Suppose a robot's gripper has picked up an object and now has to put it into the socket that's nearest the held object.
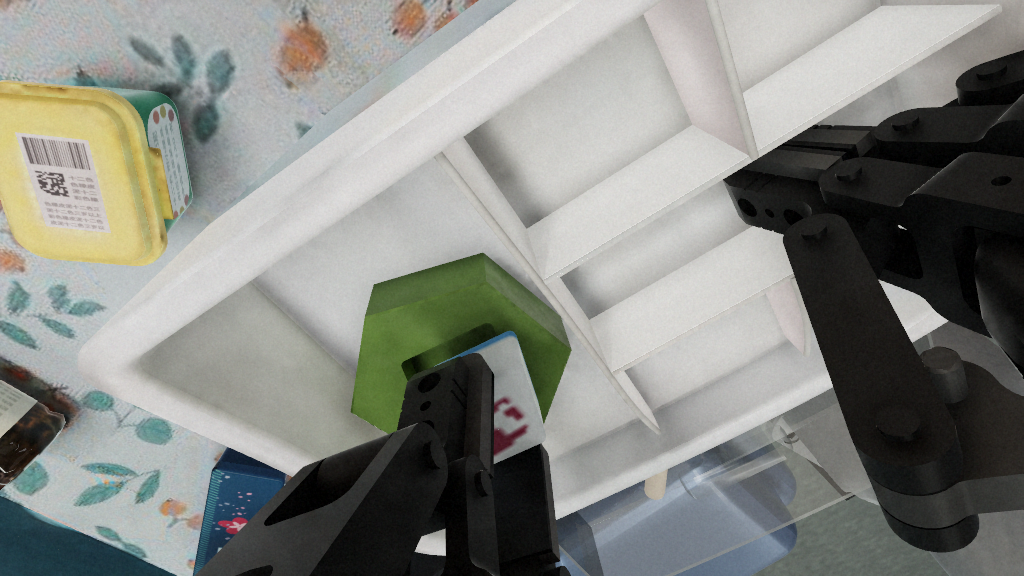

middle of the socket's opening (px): (459, 382)
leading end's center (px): (482, 385)
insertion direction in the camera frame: [-0.10, -0.49, 0.87]
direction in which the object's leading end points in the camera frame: [-0.11, -0.48, 0.87]
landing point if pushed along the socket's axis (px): (482, 382)

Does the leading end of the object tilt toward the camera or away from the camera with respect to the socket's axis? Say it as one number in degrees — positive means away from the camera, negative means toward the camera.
1

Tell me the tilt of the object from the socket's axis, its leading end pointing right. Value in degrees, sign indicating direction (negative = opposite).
-1

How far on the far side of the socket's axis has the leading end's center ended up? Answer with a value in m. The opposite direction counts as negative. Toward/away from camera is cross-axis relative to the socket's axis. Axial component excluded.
0.0004

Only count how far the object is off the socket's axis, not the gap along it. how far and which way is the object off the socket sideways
7.2 mm right

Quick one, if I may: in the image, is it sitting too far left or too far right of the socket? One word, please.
right
